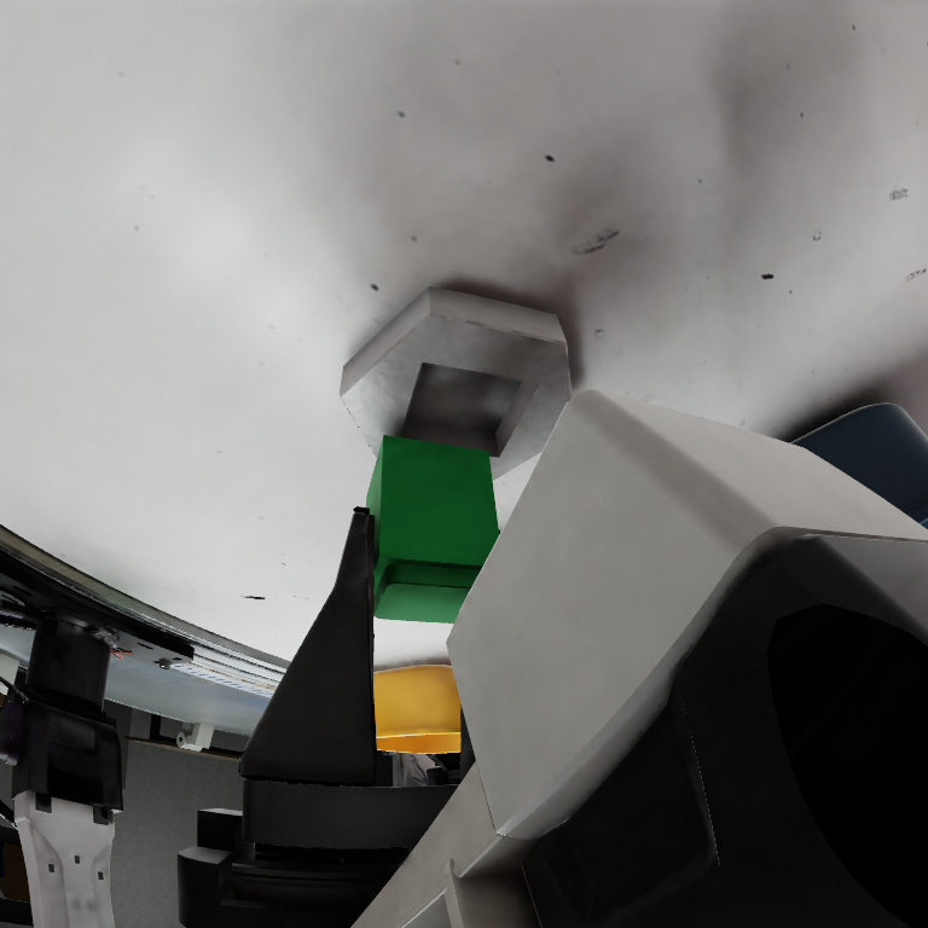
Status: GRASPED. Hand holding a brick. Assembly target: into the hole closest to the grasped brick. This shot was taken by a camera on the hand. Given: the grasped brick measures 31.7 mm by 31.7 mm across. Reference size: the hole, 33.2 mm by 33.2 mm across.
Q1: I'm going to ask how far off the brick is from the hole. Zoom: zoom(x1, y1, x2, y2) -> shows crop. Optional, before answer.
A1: zoom(320, 260, 710, 650)
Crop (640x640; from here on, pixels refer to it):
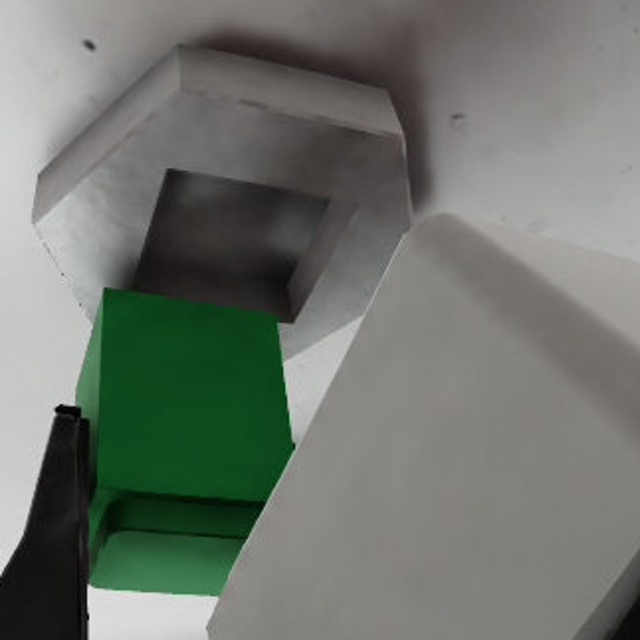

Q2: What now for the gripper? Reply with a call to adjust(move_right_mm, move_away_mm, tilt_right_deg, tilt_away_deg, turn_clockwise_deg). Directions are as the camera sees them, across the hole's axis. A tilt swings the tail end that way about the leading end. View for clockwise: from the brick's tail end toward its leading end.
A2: adjust(13.4, -19.8, 0, 0, -1)
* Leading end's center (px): [170, 353]
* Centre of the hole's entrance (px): [237, 254]
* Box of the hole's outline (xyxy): [126, 167, 359, 324]
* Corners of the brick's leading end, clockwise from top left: [103, 286], [277, 313], [224, 406], [75, 388]
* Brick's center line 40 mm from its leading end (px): [176, 549]
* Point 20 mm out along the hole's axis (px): [247, 344]
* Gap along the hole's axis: 0.6 cm
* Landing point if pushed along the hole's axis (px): [169, 329]
